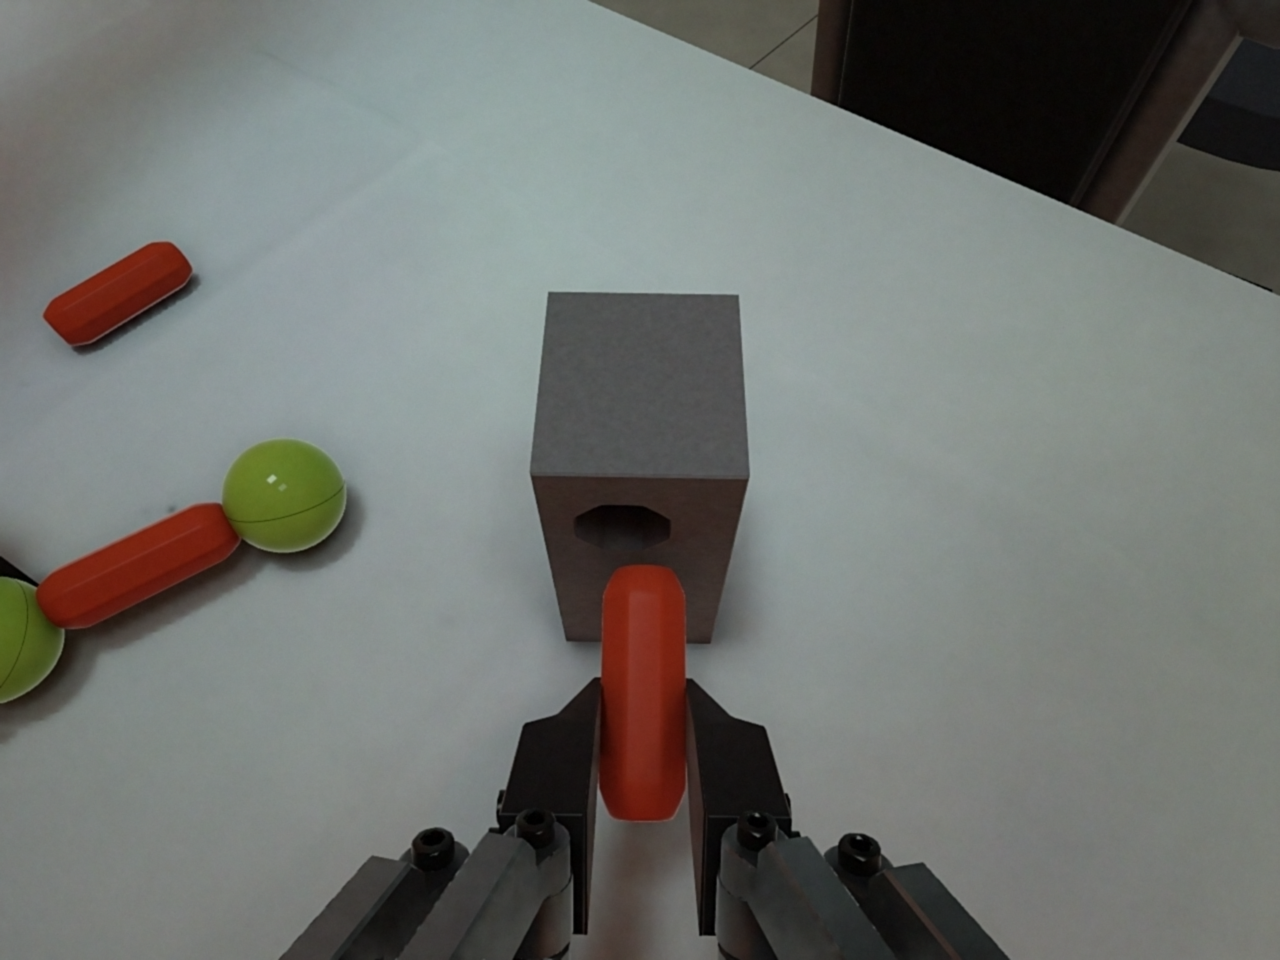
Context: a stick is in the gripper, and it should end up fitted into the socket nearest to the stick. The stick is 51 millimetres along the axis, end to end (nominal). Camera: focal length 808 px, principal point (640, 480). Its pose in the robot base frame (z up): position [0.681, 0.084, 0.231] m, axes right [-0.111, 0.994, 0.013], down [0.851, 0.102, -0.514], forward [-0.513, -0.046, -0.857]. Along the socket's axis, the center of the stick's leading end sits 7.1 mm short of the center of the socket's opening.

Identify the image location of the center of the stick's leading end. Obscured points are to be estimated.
(644, 570)
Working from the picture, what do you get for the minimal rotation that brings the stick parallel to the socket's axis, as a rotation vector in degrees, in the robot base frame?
[1, -12, 0]
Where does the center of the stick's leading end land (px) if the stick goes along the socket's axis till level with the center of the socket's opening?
(644, 541)
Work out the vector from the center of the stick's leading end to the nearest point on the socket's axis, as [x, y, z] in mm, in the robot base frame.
[0.5, -5.0, 5.9]
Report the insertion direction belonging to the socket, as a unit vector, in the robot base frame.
[-1.00, -0.09, 0.00]
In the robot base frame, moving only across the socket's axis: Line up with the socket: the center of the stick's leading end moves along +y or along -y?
-y
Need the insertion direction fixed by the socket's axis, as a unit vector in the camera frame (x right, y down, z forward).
[0.02, -0.86, 0.51]
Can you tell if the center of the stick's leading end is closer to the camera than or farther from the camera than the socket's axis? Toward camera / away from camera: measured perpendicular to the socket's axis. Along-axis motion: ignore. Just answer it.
farther
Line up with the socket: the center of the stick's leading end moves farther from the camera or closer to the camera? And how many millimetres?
5.9 mm closer
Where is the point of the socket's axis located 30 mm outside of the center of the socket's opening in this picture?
(618, 662)
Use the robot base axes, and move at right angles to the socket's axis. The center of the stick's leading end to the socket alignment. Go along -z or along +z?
+z
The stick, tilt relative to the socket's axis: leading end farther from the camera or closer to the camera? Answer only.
closer
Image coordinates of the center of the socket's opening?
(622, 528)
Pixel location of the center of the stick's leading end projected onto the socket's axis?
(621, 558)
